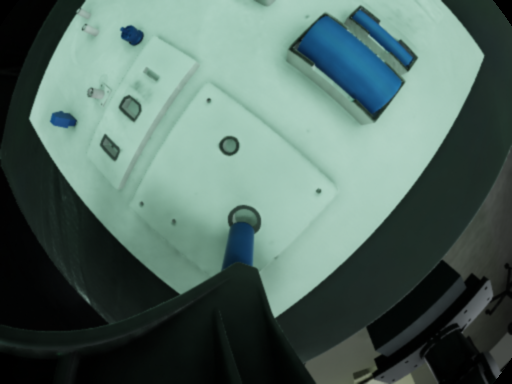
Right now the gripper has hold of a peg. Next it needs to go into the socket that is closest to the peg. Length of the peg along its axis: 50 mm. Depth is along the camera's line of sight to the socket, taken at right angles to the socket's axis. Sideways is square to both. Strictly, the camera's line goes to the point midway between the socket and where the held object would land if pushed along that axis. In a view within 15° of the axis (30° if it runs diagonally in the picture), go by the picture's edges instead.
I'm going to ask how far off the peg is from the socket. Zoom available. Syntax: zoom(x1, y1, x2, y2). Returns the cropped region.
zoom(200, 190, 300, 290)
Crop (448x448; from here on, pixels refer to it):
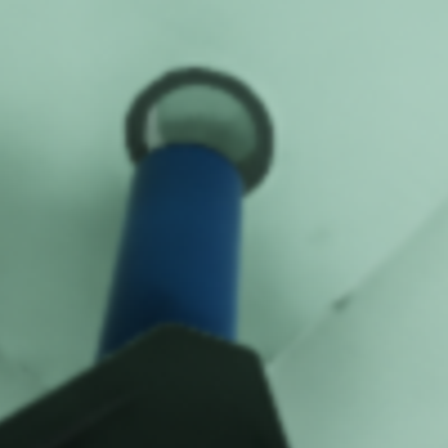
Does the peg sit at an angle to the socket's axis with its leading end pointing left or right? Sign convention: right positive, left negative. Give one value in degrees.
-9
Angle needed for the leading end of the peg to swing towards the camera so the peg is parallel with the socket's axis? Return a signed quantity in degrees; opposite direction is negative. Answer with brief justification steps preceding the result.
Leading end at [187, 185]
20 mm back along its center line: [175, 283]
If it were straight, that would be at [160, 250]
The difference has a component of 27.5 px farther from the camera
At about 6.92 px/mm, that's 27.5 / 6.92 = 4.0 mm
Its rear end leans asin(4.0 / 20) = 12° that way, so its leading end points closer to the camera
Answer: -12
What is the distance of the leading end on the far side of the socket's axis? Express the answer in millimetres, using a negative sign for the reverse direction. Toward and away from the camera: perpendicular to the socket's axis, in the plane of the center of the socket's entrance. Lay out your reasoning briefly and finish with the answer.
Leading end at [187, 185], socket at [200, 139]
Gap along the axis ≈ 8.0 mm
Pushed straight in, it lands at [195, 164]
Its miss has a component of 24.6 px farther from the camera
Scale that way ≈ 6.18 px/mm
Offset = 24.6 / 6.18 = 4.0 mm
Answer: 4.0
